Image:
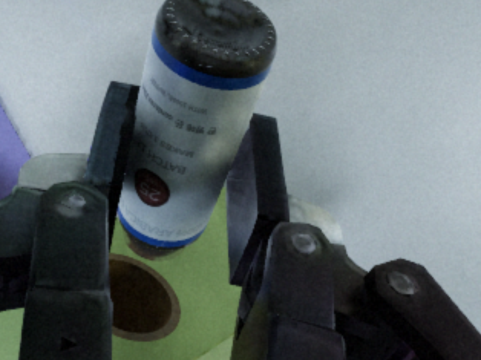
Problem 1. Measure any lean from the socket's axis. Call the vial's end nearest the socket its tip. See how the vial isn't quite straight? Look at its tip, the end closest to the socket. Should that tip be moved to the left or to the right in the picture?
Left

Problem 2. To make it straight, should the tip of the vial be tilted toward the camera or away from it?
The tip should be tilted 21.7° toward the camera.

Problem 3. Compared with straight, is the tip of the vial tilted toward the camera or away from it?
The tip is tilted 21.7° away from the camera.

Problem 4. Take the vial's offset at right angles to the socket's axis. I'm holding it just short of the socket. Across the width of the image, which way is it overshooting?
To the left.

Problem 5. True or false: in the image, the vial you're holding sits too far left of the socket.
True
